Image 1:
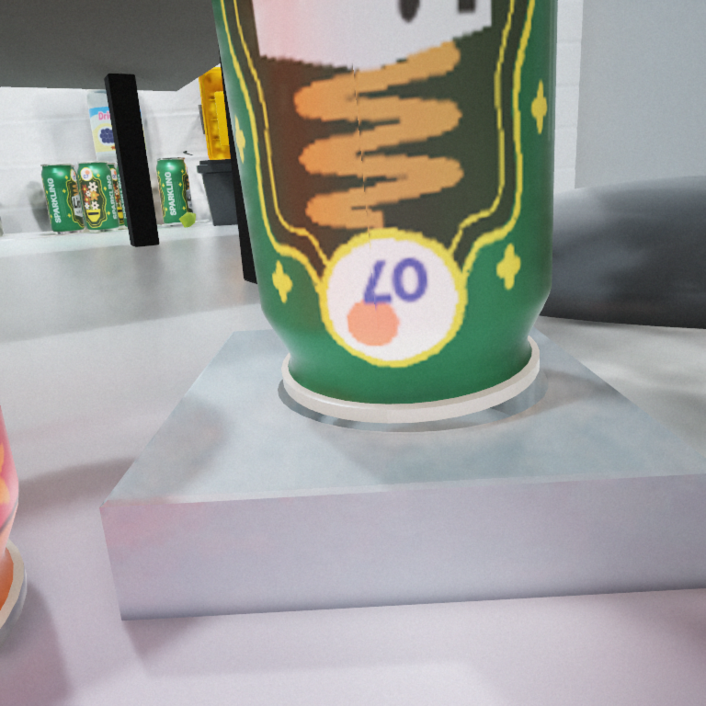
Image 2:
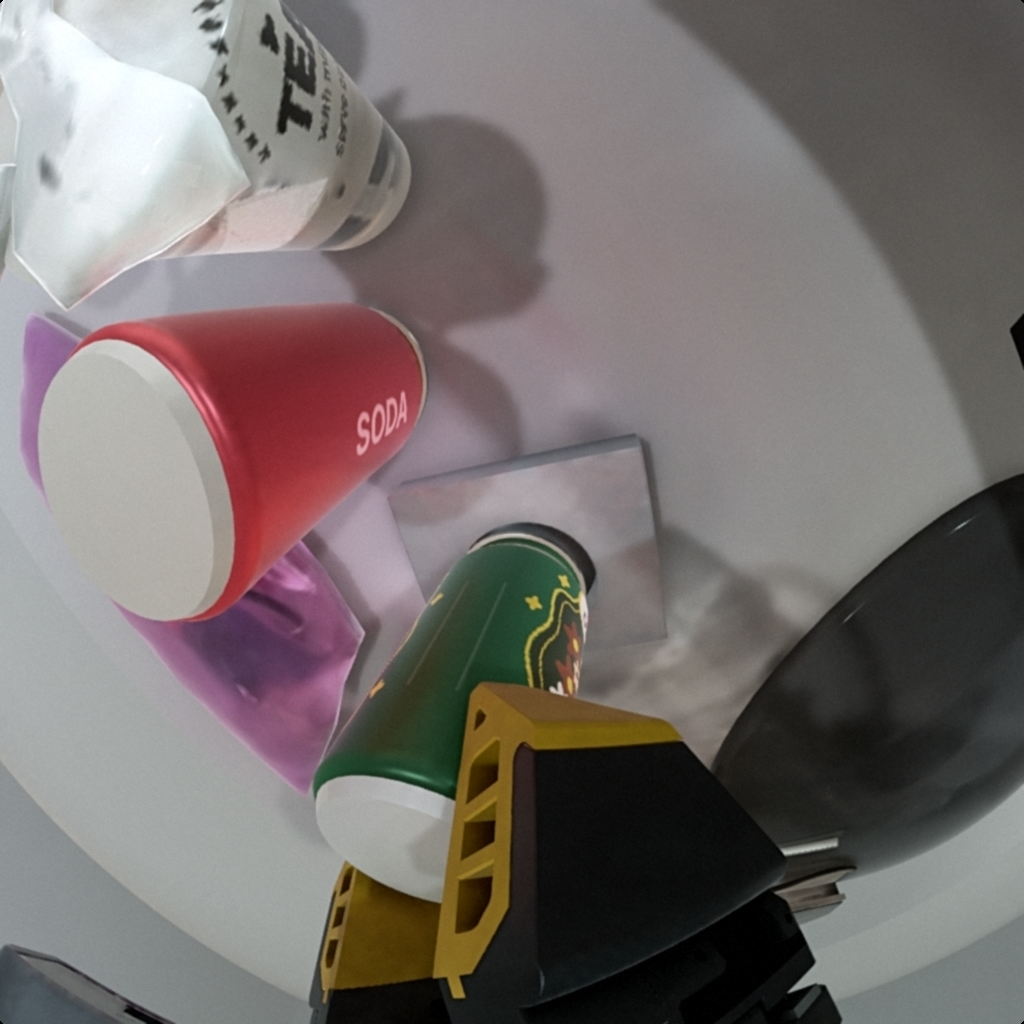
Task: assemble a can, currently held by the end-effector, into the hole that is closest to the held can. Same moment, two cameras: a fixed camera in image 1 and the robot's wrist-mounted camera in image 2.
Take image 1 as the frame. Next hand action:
Swing the can's rear end 2 degrees right and 5 degrees farther from the camera, pivoting on its leading end. Move the can 2.6 mm farther from the camera. Then push it straight in.
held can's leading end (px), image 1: (408, 364)
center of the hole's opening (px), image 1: (409, 378)
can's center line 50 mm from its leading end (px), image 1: (389, 108)
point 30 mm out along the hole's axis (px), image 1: (405, 237)
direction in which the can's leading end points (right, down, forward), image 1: [0.10, 0.93, 0.36]
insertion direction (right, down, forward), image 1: [0.06, 0.96, 0.28]
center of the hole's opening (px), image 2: (528, 585)
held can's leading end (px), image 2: (520, 590)
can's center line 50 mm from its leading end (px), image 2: (490, 667)
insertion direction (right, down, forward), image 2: [0.12, -0.39, 0.91]
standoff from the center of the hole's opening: 3.9 mm
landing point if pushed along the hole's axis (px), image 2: (521, 585)
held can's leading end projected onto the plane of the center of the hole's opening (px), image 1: (408, 382)
